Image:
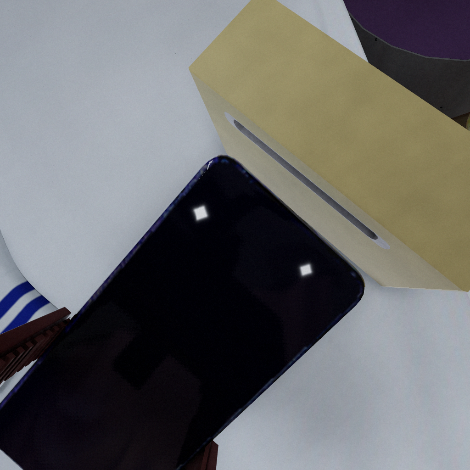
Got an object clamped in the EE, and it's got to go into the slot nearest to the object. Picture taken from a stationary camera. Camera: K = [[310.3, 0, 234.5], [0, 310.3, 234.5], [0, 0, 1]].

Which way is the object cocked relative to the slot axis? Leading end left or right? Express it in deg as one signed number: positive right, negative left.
+0.5

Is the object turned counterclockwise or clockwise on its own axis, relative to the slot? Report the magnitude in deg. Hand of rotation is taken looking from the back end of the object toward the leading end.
clockwise, 13.0°

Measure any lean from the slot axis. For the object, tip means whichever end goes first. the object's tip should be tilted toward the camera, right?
no

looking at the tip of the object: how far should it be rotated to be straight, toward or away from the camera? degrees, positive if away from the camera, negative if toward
+9.3°

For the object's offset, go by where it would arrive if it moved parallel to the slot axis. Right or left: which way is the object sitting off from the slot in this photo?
right

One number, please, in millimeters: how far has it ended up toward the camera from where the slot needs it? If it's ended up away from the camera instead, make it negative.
+14.1 mm
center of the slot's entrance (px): [300, 177]
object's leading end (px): [298, 215]
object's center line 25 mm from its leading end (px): [251, 265]
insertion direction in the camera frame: [0.68, -0.73, 0.00]
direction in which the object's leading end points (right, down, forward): [0.67, -0.73, -0.16]
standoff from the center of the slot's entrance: 14.7 mm
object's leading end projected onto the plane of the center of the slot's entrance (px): [326, 185]
